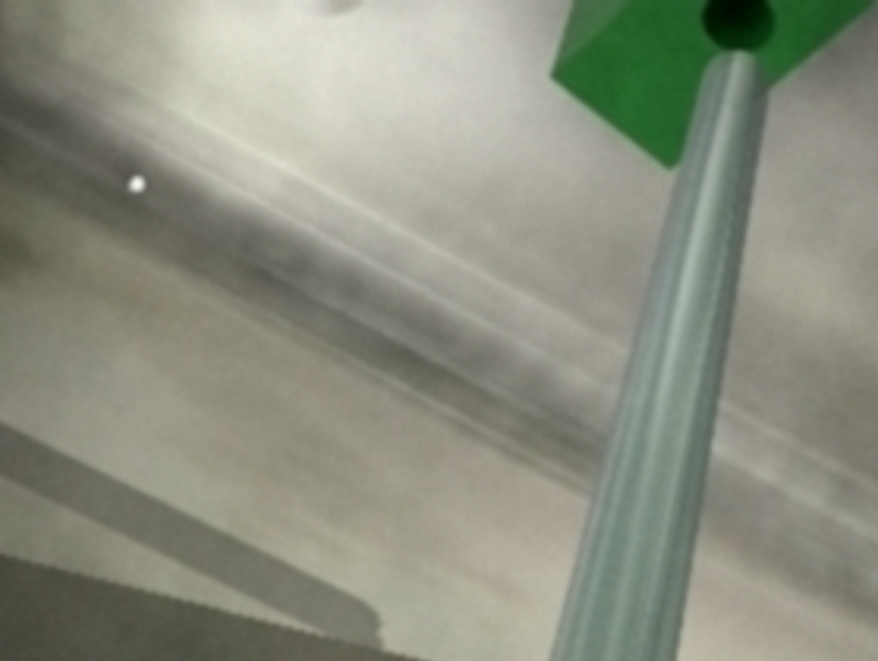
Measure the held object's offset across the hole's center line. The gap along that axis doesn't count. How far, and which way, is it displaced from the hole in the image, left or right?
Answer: 2 mm right
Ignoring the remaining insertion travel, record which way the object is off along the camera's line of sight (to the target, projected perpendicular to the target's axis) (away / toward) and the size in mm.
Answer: Toward, 3 mm
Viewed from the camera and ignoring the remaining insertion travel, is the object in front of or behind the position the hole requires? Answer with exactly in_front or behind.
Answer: in_front
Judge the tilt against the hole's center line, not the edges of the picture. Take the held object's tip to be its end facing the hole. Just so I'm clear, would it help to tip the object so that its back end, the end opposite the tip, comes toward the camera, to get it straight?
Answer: No
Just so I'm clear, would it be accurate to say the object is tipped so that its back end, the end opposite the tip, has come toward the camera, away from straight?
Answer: Yes
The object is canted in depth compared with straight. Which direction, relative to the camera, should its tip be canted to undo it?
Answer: Toward the camera
